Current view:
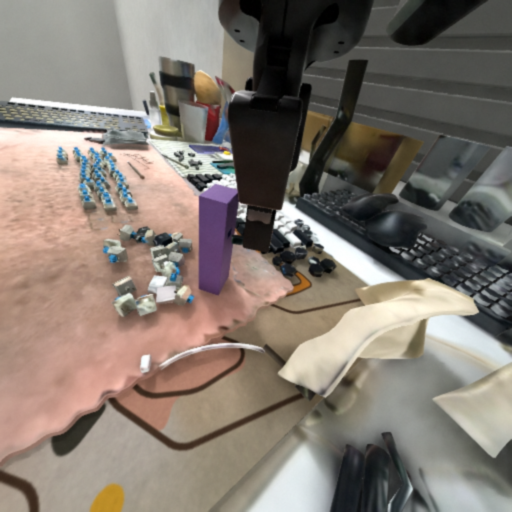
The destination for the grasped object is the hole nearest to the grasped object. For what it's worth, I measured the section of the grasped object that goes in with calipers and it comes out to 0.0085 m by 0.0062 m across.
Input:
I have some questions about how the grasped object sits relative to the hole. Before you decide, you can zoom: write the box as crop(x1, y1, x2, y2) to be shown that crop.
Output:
crop(200, 200, 300, 300)
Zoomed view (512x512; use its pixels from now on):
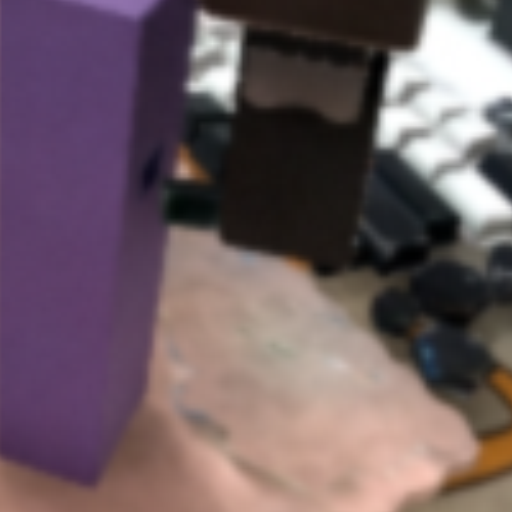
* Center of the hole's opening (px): [151, 171]
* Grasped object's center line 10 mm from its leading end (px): [215, 206]
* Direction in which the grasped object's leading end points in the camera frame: [-0.98, -0.17, 0.12]
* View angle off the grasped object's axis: 75 degrees
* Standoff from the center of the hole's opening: 1.6 mm
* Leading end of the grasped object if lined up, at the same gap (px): [160, 173]
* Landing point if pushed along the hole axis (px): [149, 194]
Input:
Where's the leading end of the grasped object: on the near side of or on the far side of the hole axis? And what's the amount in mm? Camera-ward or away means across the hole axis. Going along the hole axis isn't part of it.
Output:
Can't tell exactly from this view: somewhere between 7.0 mm to the near side and 8.0 mm to the far side. I'd look again from closer, or from another side.
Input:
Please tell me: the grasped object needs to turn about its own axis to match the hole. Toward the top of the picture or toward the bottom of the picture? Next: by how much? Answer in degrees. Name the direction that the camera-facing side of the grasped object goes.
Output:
Hard to tell from this view: probably between 28 degrees up and 20 degrees down. I'd look again from closer, or from another side.
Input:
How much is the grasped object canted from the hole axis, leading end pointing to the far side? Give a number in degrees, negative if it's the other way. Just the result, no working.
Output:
2
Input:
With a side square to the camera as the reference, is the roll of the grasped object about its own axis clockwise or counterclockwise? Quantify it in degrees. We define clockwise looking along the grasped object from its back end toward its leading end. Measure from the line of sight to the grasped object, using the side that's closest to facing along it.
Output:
Hard to tell from this view: probably between 18 degrees counterclockwise and 66 degrees counterclockwise. I'd look again from closer, or from another side.
